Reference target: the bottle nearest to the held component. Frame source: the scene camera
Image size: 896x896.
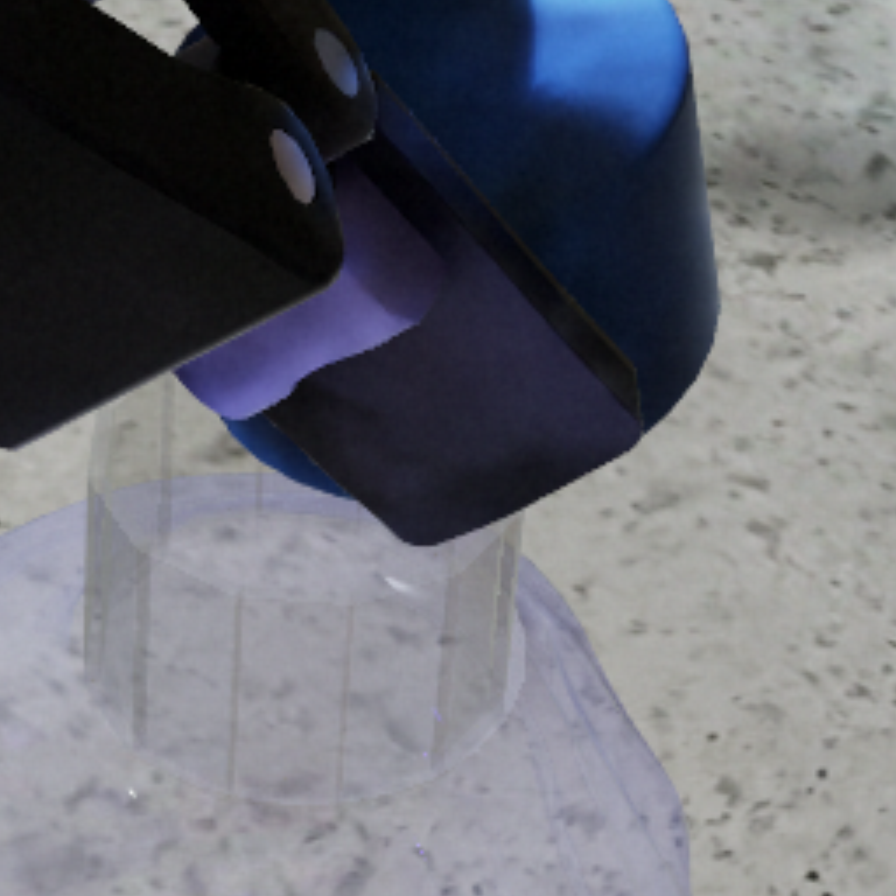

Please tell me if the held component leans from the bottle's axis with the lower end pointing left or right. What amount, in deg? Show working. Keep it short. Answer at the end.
Lower end at (460, 336)
20 mm back along its center line: (426, 145)
If it were straight, that would be at (478, 135)
The difference has a component of 50.5 px left
At about 12.92 px/mm, that's 50.5 / 12.92 = 3.9 mm
Its top leans asin(3.9 / 20) = 11° that way, so its lower end points right
Answer: Right, 11 degrees
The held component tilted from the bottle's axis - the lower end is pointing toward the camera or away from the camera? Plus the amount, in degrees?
Away, 3 degrees
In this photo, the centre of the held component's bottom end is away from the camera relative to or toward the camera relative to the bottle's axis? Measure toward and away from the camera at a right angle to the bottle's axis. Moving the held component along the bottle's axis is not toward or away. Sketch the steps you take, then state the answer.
Lower end at (460, 336), bottle at (308, 456)
Gap along the axis ≈ 9.0 mm
Pushed straight on, it lands at (453, 422)
Its miss has a component of 45.2 px away from the camera
Scale that way ≈ 7.88 px/mm
Offset = 45.2 / 7.88 = 5.7 mm
Answer: Away
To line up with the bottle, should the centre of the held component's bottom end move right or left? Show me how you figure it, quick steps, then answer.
Lower end at (460, 336), bottle at (308, 456)
Gap along the axis ≈ 9.0 mm
Pushed straight on, it lands at (453, 422)
Its miss has a component of 141.7 px right
Scale that way ≈ 12.3 px/mm
Offset = 141.7 / 12.3 = 11.5 mm
Answer: Left
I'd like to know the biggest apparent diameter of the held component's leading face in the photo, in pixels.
520 px
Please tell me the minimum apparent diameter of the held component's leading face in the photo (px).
337 px
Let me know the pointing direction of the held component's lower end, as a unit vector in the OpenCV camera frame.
[0.18, 0.73, 0.66]
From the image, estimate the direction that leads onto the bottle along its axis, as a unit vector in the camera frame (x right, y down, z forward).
[-0.02, 0.76, 0.65]
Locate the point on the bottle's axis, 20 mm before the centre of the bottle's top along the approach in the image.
(320, 261)
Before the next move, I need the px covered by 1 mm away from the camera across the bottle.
8.0
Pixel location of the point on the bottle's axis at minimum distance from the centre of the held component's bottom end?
(313, 370)
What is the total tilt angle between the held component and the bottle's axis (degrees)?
12 degrees
